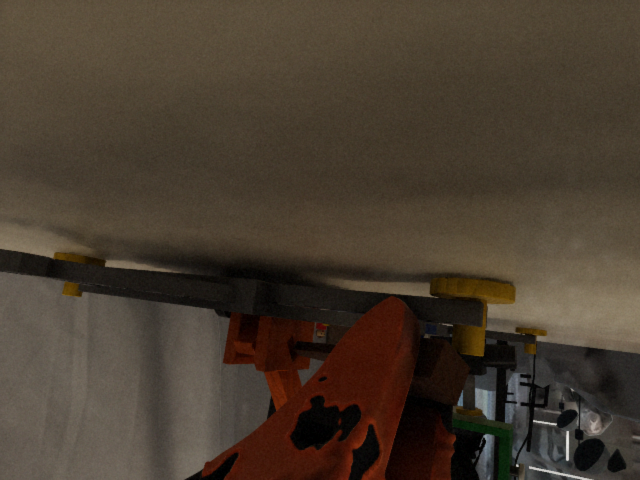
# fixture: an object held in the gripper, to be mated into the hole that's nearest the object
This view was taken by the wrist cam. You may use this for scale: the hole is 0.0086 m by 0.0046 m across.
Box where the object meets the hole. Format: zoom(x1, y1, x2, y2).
zoom(260, 310, 360, 410)
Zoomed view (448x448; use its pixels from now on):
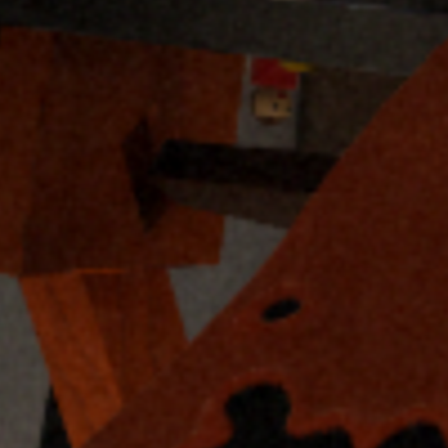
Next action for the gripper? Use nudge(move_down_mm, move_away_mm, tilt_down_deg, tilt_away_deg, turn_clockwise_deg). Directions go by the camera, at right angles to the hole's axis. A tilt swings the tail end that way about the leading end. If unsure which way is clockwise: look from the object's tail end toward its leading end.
nudge(0.2, -0.2, 0, 23, 21)
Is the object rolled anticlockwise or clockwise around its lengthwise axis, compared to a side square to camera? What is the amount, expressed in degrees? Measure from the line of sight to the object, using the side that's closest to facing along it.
Can't tell exactly from this view: probably between 32° clockwise and 0°. I'd look again from closer, or from another side.
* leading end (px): (171, 171)
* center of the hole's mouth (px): (149, 170)
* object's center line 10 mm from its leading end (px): (239, 182)
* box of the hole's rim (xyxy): [124, 113, 174, 227]
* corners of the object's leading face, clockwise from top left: (165, 136), (200, 168), (178, 206), (142, 174)
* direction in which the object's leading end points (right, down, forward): [-0.61, 0.10, 0.78]
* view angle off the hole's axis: 58°
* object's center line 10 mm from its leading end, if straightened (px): (268, 186)
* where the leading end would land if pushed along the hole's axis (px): (151, 168)
